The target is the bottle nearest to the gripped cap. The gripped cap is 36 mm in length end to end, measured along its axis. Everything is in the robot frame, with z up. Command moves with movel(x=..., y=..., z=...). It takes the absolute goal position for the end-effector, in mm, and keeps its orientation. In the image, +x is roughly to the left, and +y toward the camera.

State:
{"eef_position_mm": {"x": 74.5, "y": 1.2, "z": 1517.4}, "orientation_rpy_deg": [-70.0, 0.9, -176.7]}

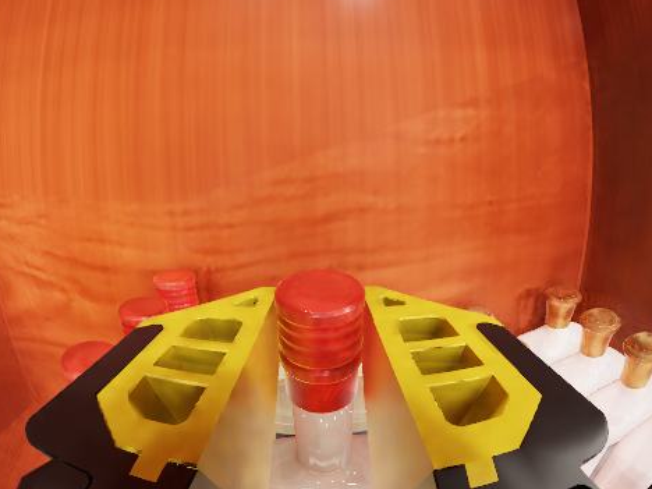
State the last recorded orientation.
[-70.0, 0.9, -176.7]
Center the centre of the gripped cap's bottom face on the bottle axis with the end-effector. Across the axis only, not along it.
movel(x=74.3, y=1.5, z=1517.4)
